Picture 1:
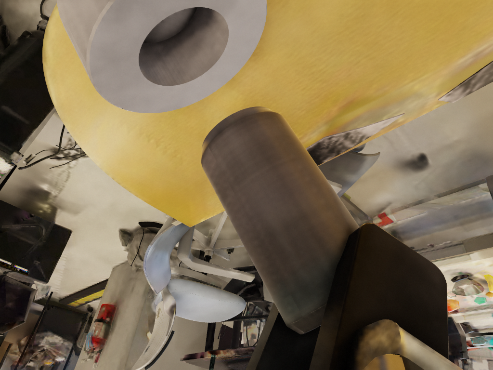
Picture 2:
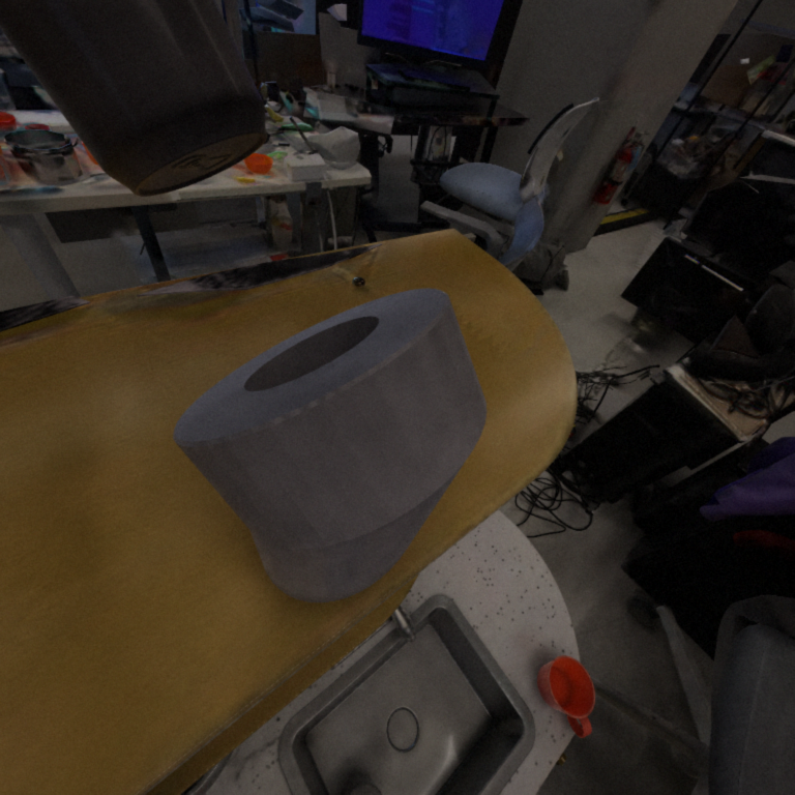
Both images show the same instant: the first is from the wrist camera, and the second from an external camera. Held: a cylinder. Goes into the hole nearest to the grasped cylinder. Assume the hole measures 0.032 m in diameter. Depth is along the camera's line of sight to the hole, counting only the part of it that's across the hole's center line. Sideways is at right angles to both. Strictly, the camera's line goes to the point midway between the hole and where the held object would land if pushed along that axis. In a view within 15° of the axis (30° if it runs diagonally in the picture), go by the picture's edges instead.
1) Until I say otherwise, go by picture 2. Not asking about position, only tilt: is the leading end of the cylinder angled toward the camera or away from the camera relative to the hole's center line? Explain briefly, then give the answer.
Leading end at (204, 166)
20 mm back along its center line: (112, 9)
If it were straight, that would be at (119, 16)
The difference has a component of 10.1 px toward the camera
At about 5.43 px/mm, that's 10.1 / 5.43 = 1.9 mm
Its tail end leans asin(1.9 / 20) = 5° that way, so its leading end points away from the camera
=> Away
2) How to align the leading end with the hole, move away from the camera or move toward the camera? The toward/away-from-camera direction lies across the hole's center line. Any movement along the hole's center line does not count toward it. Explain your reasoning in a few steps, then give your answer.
Picture 2: leading end at (204, 166), hole at (312, 350)
Picture 1: leading end at (238, 135), hole at (185, 50)
Let g be the gap along the axis, d the offset away from picture 2's camera, and s the offset to the right in picture 2
s ≈ -0.7 mm
In picture 2 it looks 35.2 mm out along the axis: 0.98 g + 0.2 d = 35.2
In picture 1 it looks 27.0 mm out along the axis: 0.78 g + 0.6 d + 0.17 s = 27.0
Solving: g = 36.3 mm, d = -2.0 mm
=> Away
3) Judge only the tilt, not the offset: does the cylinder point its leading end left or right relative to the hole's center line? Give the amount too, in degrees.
Right, 1 degree
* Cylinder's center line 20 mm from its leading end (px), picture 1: (272, 191)
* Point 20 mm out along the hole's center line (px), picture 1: (214, 96)
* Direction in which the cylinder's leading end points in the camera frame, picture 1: [-0.47, -0.81, 0.37]
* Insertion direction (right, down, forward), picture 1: [-0.49, -0.83, 0.28]
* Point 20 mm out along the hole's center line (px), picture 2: (261, 259)
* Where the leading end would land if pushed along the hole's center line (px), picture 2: (310, 353)
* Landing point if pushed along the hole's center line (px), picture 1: (183, 46)
